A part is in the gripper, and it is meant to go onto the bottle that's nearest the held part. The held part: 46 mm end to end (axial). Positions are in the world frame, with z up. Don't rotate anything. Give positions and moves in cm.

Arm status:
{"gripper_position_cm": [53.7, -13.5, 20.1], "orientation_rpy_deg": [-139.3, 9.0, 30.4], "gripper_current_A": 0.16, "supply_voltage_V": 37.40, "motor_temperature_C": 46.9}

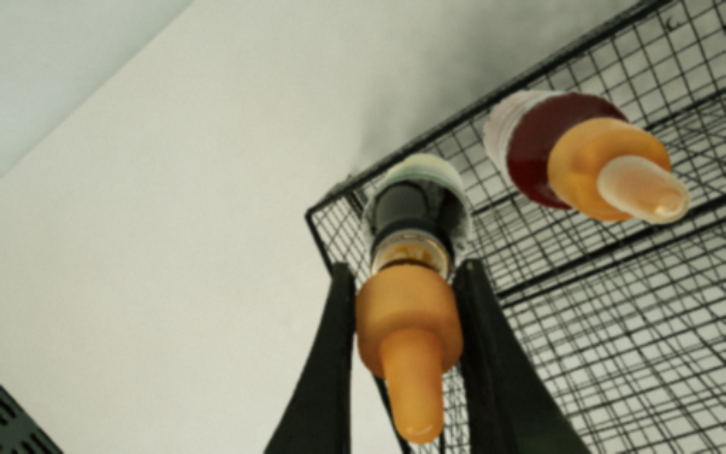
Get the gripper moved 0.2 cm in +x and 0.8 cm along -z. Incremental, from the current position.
[0.2, 0.0, -0.8]

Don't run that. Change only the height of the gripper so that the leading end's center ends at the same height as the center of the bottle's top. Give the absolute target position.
[53.7, -13.5, 19.1]
